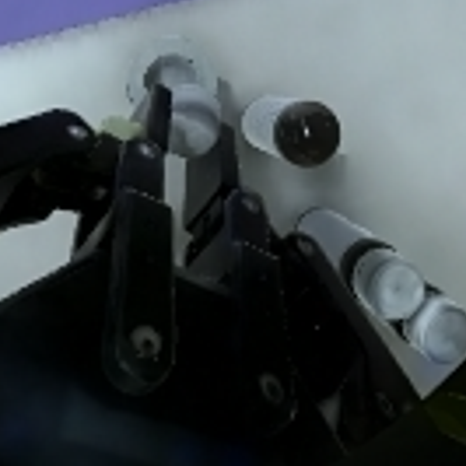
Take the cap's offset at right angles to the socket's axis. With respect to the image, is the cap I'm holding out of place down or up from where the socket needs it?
down
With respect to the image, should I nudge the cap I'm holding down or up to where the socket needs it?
up
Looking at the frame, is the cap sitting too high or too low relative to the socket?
Too low
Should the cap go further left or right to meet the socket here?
left
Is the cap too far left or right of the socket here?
right
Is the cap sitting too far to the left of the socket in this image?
No
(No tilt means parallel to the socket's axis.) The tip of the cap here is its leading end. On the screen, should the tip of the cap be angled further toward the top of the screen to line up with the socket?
No
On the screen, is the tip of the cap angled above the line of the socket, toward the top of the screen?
Yes
